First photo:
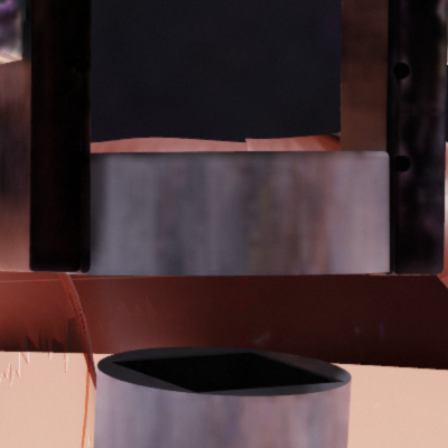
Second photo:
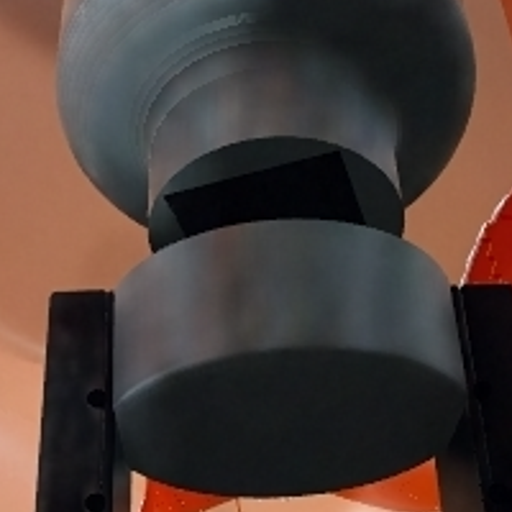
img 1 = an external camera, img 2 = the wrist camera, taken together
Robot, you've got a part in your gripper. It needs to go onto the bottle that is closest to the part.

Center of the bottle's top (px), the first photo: [223, 370]
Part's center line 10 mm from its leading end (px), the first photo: [227, 189]
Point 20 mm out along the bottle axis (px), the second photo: [287, 367]
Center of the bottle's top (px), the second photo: [276, 233]
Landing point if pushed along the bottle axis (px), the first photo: [223, 367]
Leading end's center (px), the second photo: [279, 317]
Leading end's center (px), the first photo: [227, 272]

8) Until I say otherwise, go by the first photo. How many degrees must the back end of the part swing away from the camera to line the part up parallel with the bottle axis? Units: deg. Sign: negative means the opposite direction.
-9

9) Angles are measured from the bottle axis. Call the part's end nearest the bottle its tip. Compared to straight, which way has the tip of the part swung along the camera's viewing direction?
Toward the camera
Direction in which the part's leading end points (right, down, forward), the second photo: [-0.06, -0.85, 0.52]
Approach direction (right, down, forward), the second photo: [-0.05, -0.76, 0.65]

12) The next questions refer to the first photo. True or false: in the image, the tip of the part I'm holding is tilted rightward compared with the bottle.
True

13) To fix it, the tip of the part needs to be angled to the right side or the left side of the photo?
It needs to be angled to the left side.

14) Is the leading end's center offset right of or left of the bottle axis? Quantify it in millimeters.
0 mm
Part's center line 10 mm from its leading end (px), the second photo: [285, 396]
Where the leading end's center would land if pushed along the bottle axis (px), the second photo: [273, 242]
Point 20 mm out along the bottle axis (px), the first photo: [231, 207]
